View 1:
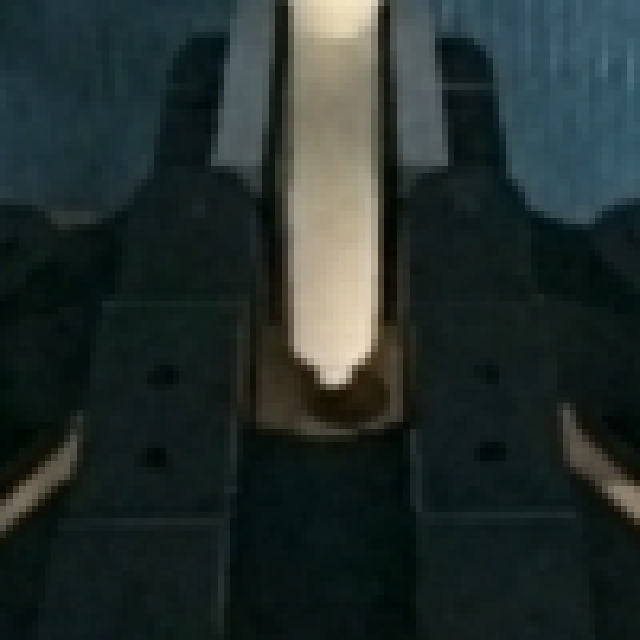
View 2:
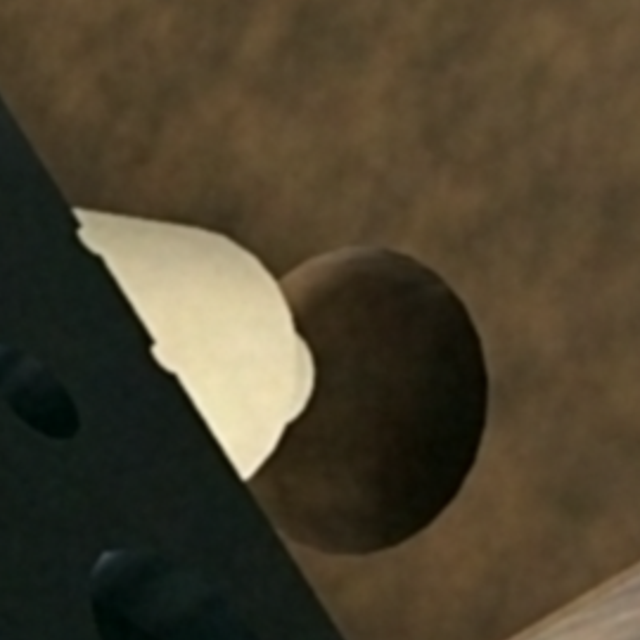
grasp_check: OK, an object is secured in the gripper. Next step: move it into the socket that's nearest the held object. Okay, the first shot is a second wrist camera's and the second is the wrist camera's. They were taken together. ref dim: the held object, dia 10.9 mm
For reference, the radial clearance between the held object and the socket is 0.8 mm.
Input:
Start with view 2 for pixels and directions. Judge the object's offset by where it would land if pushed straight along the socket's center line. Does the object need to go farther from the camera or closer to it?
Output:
Closer to the camera, by 3 mm.
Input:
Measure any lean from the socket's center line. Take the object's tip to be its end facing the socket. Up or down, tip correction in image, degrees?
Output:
Down 3°
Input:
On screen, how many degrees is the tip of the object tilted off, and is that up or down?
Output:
3°, up
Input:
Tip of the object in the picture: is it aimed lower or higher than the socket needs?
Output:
higher
